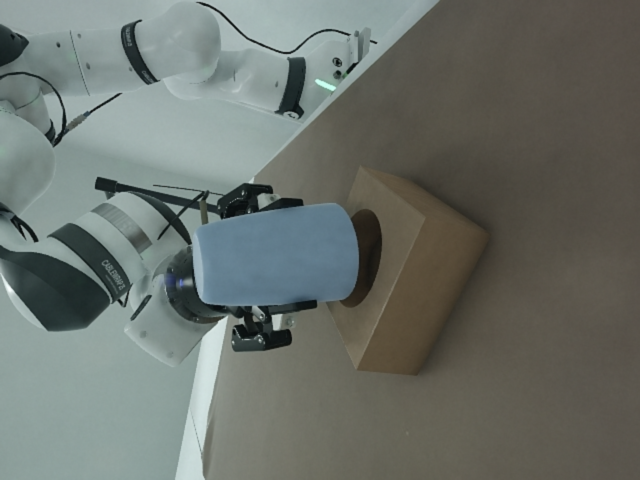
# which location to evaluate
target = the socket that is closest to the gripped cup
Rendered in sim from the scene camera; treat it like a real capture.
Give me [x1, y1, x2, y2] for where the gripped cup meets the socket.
[190, 80, 510, 400]
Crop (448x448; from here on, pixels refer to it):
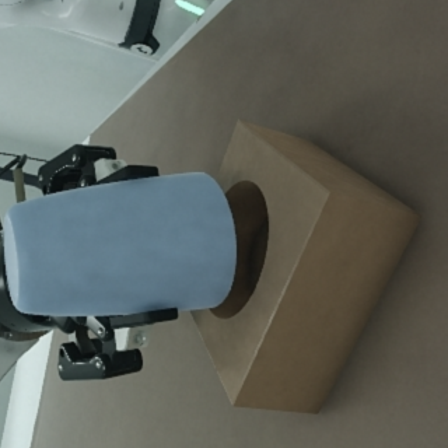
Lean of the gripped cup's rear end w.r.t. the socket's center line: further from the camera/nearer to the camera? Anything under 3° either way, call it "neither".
Nearer
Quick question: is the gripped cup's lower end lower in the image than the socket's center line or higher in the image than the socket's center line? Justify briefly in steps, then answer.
Leading end at (202, 239), socket at (231, 248)
Gap along the axis ≈ 21.0 mm
Pushed straight in, it lands at (234, 246)
Its miss has a component of 2.9 px toward the top of the picture
Scale that way ≈ 1.68 px/mm
Offset = 2.9 / 1.68 = 1.7 mm
So: Higher
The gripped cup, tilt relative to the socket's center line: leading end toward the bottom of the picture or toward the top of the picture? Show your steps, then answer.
Leading end at (202, 239)
50 mm back along its center line: (120, 248)
If it were straight, that would be at (120, 222)
The difference has a component of 24.7 px toward the bottom of the picture
At about 1.84 px/mm, that's 24.7 / 1.84 = 13.4 mm
Its rear end leans asin(13.4 / 50) = 16° that way, so its leading end points toward the top of the picture
So: Up
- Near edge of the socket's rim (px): (265, 255)
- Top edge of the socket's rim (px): (245, 180)
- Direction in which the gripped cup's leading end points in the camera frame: [0.90, -0.08, 0.42]
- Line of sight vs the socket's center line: 64°
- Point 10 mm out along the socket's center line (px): (216, 245)
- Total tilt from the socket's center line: 16°
